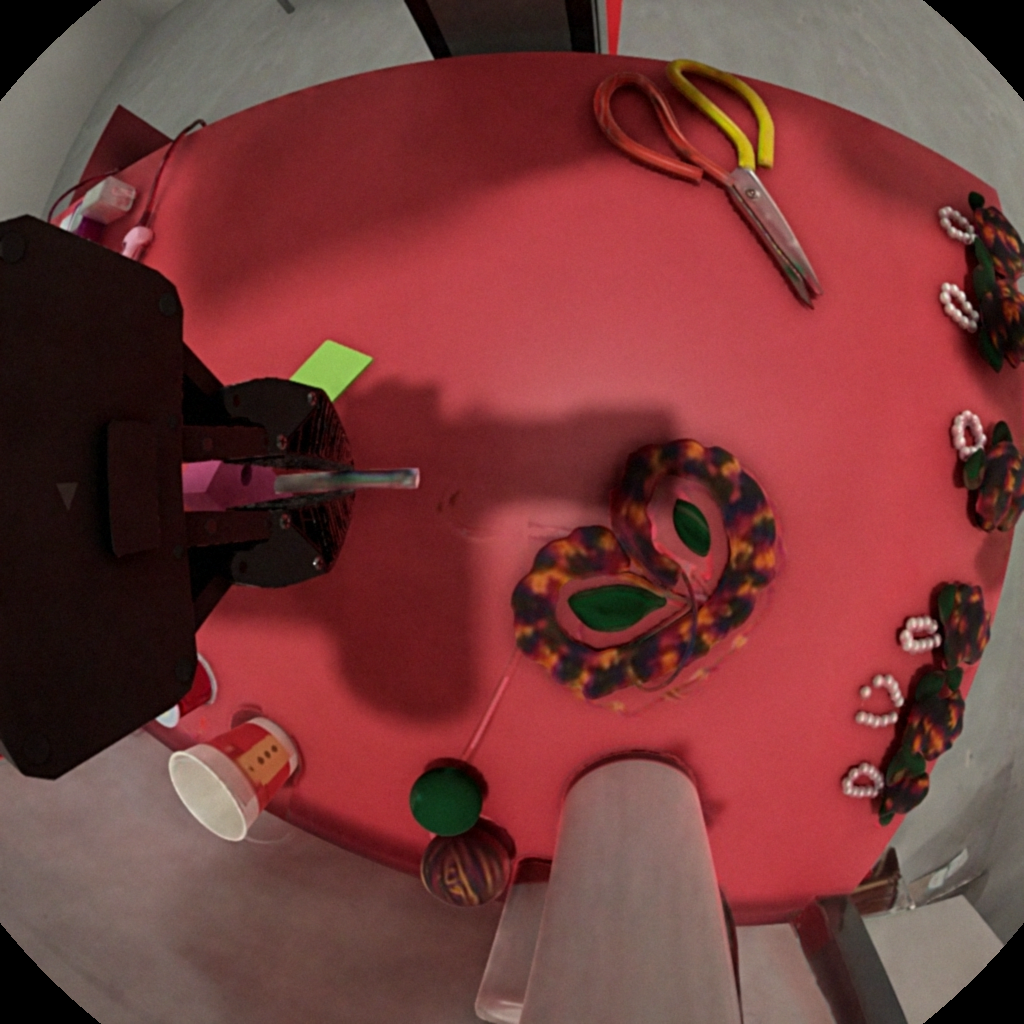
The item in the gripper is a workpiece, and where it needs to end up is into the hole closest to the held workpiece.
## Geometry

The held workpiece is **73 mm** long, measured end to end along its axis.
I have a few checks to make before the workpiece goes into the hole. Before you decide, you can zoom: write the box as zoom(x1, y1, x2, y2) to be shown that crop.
zoom(190, 400, 350, 560)
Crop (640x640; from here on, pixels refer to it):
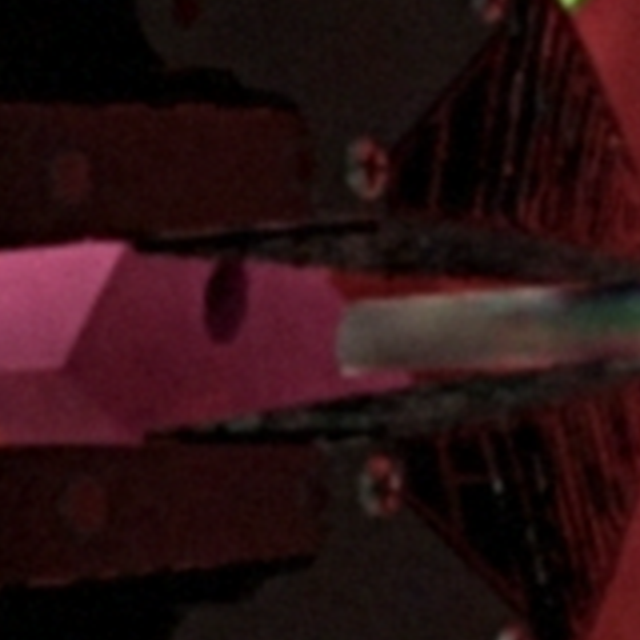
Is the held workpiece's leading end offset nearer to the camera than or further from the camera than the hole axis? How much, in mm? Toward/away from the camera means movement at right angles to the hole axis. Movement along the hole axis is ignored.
Nearer, 1.7 mm
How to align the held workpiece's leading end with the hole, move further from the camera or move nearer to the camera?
Further
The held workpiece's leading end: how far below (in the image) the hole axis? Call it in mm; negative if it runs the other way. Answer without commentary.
5.5
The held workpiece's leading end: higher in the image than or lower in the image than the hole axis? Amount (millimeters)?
Lower, 5.5 mm
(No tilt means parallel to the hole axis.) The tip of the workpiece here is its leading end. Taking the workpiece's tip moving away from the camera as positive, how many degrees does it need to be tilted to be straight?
5°
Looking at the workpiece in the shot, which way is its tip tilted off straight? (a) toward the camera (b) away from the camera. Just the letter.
a
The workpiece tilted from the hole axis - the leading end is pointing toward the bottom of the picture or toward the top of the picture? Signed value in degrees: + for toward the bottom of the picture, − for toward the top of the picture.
1
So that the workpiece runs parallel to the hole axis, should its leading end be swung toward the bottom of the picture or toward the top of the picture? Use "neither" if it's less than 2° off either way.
neither
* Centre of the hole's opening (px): [226, 298]
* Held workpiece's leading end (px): [349, 338]
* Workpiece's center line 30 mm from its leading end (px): [559, 327]
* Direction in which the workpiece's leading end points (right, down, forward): [-0.99, 0.02, 0.10]
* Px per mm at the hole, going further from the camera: 5.2
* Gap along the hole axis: 23.1 mm
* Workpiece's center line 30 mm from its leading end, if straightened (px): [547, 332]
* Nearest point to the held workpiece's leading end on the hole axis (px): [357, 292]
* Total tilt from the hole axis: 5°
